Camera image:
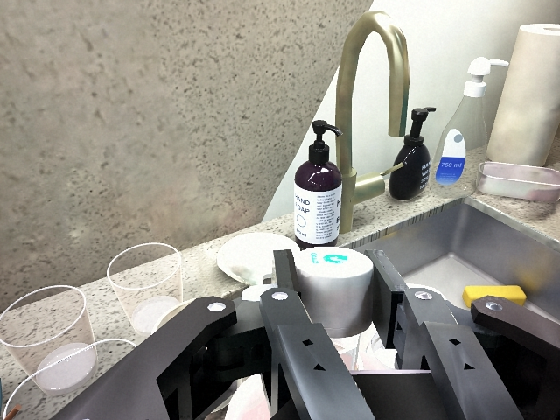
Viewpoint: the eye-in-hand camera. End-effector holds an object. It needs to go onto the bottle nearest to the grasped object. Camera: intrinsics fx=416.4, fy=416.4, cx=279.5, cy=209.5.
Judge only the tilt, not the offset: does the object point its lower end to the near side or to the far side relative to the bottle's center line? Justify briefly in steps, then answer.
If it were straight, the object would be seen about 43° from end-on
It's seen about 60° from end-on
Its top leans 60 - 43 = 17° to the far side, so its lower end points to the near side
So: Near side

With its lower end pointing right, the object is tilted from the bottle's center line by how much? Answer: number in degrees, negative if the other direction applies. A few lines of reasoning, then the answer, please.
Lower end at (329,315)
20 mm back along its center line: (332,267)
If it were straight, that would be at (331,276)
The difference has a component of 0.4 px right
At about 2.73 px/mm, that's 0.4 / 2.73 = 0.1 mm
Its top leans asin(0.1 / 20) = 0° that way
So: 0

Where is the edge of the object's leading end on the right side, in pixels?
(372,319)

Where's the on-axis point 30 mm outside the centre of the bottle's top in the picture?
(330,272)

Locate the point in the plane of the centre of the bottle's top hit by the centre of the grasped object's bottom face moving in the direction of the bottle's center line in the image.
(328,330)
